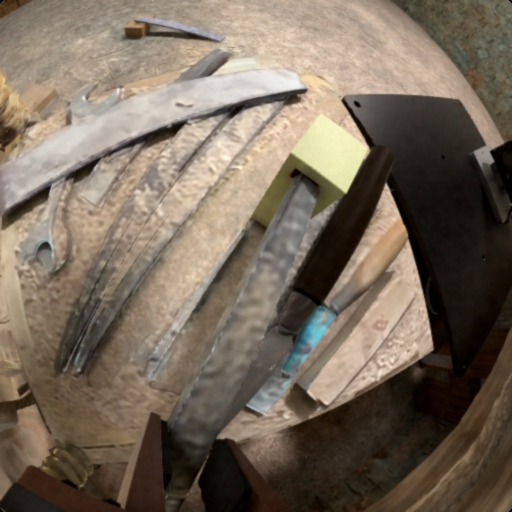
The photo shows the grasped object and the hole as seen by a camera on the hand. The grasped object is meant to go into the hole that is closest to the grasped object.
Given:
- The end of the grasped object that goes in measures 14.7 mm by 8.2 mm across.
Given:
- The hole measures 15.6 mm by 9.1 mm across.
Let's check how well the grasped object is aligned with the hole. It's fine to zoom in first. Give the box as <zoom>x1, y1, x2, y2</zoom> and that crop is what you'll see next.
<zoom>210, 130, 340, 260</zoom>
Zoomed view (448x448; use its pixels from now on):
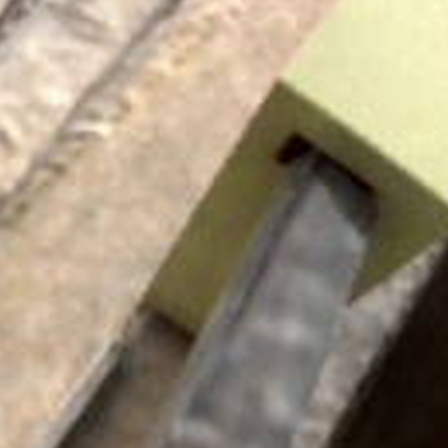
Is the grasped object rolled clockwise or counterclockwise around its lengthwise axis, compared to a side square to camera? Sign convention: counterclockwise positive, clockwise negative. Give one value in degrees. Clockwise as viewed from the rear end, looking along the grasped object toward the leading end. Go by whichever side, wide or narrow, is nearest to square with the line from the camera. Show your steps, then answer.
Across its leading end, its midline runs from (302, 155) to (366, 210)
Square to the camera, that would run from (293, 165) to (375, 201)
So it's rolled about 27° clockwise
Answer: -27
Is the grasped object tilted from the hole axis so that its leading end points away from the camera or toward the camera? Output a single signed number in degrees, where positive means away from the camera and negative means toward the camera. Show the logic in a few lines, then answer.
Leading end at (335, 183)
30 mm back along its center line: (263, 347)
If it were straight, that would be at (236, 337)
The difference has a component of 4.6 px toward the camera
At about 3.0 px/mm, that's 4.6 / 3.0 = 1.5 mm
Its rear end leans asin(1.5 / 30) = 3° that way, so its leading end points away from the camera
Answer: 3
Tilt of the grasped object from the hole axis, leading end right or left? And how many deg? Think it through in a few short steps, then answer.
Leading end at (335, 183)
30 mm back along its center line: (263, 347)
If it were straight, that would be at (236, 337)
The difference has a component of 28.0 px right
At about 7.5 px/mm, that's 28.0 / 7.5 = 3.7 mm
Its rear end leans asin(3.7 / 30) = 7° that way, so its leading end points left
Answer: Left, 7°
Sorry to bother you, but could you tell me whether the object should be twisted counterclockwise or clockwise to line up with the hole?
Counterclockwise
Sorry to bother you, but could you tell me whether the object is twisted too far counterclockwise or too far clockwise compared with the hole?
Clockwise
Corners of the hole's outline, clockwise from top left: (295, 131), (382, 194), (356, 218), (274, 159)
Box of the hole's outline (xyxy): [274, 131, 382, 218]
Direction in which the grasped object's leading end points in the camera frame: [0.41, -0.86, 0.31]
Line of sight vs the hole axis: 54°
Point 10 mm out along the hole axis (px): (296, 222)
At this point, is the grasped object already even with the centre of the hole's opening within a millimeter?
Yes
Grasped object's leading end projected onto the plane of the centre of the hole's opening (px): (336, 180)
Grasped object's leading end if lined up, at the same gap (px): (325, 178)
